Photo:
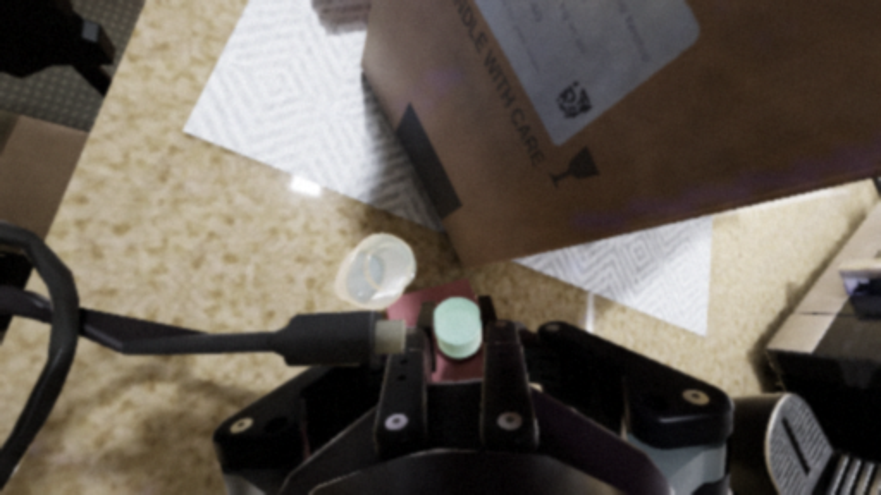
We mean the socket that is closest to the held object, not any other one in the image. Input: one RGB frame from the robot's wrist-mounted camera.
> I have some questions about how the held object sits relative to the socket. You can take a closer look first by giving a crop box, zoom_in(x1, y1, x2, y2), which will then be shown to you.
zoom_in(370, 240, 550, 420)
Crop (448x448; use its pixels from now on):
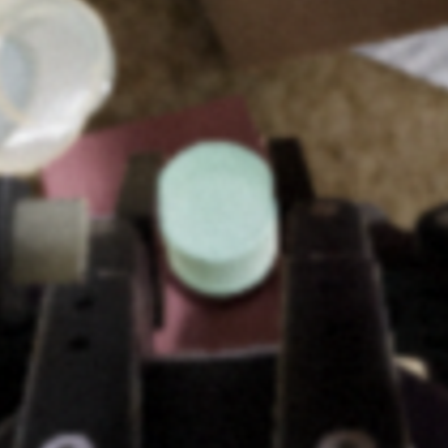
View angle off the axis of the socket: 24°
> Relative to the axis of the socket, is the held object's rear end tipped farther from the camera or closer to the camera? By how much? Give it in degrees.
Closer, 3°
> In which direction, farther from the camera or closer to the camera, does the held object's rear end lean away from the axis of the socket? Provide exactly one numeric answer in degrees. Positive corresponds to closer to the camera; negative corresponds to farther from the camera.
3
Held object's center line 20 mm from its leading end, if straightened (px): x=223, y=193
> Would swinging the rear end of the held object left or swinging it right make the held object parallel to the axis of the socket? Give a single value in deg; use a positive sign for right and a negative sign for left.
4
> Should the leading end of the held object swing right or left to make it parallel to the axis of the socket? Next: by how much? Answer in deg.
Left, 4°
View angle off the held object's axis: 22°
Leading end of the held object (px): x=221, y=238
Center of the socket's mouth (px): x=217, y=250
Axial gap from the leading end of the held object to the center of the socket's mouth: 6.6 mm
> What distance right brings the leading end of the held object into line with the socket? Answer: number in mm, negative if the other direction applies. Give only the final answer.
-0.7
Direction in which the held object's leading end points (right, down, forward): [0.10, 0.60, 0.79]
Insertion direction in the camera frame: [0.02, 0.65, 0.76]
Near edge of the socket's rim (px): x=214, y=309
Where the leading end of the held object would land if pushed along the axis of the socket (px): x=220, y=251
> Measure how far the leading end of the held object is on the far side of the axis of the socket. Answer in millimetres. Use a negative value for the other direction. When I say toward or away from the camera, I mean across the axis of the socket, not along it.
-0.2
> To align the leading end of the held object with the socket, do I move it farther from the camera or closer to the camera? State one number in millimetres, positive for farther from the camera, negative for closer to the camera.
0.2
